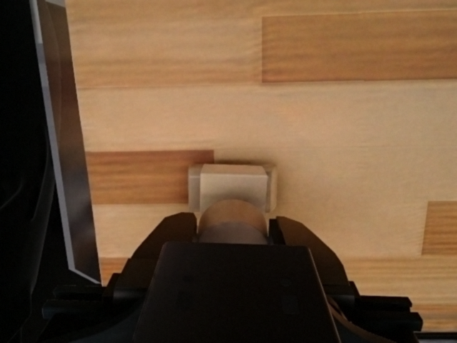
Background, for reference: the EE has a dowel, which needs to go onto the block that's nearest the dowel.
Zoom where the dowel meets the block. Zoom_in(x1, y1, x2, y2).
zoom_in(130, 140, 300, 310)
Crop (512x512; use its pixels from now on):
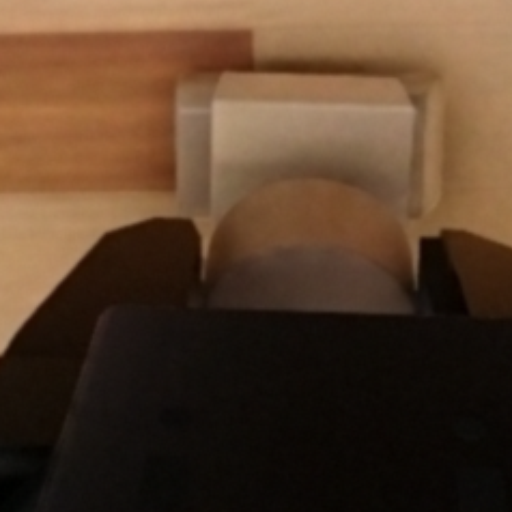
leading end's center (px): (309, 263)
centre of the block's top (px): (309, 199)
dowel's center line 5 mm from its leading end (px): (309, 286)
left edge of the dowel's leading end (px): (207, 258)
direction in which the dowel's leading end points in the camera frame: [0.02, -0.47, 0.88]
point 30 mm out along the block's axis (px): (304, 290)
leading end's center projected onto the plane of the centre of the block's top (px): (312, 213)
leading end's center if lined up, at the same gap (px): (307, 247)
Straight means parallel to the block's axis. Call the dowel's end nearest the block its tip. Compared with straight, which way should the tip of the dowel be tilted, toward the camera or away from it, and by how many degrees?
Away from the camera, 12°
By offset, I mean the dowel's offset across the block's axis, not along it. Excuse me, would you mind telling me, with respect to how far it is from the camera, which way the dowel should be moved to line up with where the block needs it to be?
Nearer the camera
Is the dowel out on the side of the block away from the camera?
Yes
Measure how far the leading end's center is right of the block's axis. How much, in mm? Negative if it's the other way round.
0
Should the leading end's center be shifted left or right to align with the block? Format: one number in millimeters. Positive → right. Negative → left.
0
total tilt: 12°
